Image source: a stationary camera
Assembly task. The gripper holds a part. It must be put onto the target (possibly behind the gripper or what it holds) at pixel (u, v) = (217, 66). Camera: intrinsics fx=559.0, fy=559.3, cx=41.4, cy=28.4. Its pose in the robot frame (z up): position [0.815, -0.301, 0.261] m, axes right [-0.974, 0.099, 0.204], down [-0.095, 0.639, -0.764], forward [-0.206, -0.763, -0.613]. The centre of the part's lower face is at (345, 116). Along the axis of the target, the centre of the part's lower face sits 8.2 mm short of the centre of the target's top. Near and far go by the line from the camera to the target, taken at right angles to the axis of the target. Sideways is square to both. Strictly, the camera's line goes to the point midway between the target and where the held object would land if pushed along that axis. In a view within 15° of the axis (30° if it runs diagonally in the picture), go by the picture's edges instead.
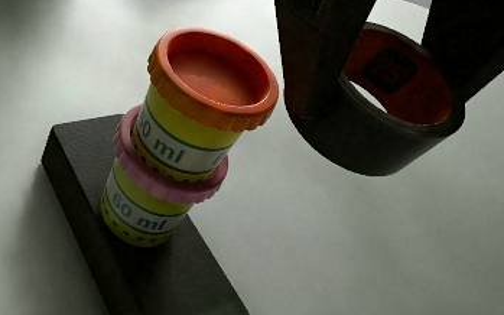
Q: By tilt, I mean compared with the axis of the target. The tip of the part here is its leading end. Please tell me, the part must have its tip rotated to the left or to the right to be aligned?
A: To the right.
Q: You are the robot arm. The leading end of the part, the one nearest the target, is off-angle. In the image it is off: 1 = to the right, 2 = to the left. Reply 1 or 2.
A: 2
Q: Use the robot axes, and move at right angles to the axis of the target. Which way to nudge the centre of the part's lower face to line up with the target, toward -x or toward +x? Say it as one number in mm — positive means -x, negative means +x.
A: -34.5
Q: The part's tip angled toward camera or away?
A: away
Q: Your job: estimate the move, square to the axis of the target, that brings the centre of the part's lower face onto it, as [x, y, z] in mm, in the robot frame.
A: [34.5, -30.0, 0.0]
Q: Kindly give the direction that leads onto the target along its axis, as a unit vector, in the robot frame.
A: [0.00, 0.00, -1.00]
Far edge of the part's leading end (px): (364, 81)
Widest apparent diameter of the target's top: 134 px
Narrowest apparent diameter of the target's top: 74 px
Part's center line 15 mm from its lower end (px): (372, 92)
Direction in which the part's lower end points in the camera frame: [-0.20, 0.65, 0.73]
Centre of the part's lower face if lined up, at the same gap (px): (226, 51)
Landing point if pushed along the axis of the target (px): (333, 131)
